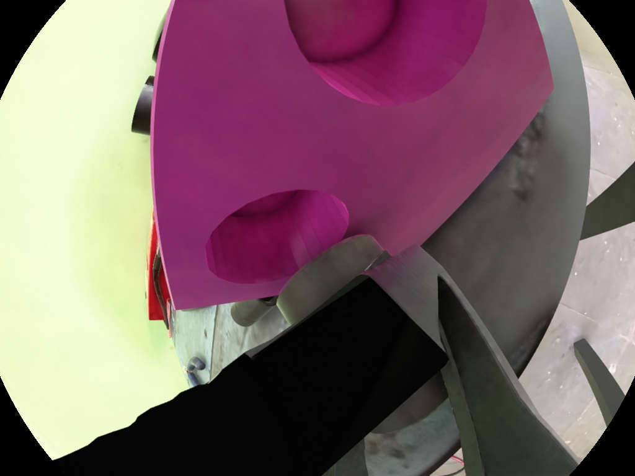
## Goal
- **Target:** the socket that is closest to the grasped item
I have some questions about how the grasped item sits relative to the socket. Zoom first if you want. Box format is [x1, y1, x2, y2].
[150, 86, 540, 476]
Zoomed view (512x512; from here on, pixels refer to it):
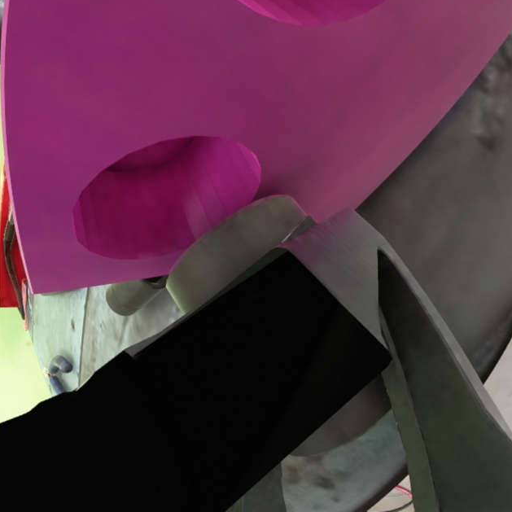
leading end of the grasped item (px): (229, 242)
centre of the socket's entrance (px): (171, 210)
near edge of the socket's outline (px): (137, 149)
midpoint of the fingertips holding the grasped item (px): (288, 293)
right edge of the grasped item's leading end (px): (289, 200)
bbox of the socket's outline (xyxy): [71, 135, 261, 259]
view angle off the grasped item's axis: 76°
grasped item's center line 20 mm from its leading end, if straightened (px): (275, 341)
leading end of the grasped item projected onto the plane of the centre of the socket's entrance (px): (221, 225)
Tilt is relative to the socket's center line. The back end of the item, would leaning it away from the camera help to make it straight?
No
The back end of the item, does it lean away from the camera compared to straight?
Yes
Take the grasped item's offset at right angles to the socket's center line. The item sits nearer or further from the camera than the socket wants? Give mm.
Further, 12.1 mm.
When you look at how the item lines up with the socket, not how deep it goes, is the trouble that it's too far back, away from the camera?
Yes
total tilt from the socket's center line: 13°
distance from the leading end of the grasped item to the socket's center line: 0.0140 m
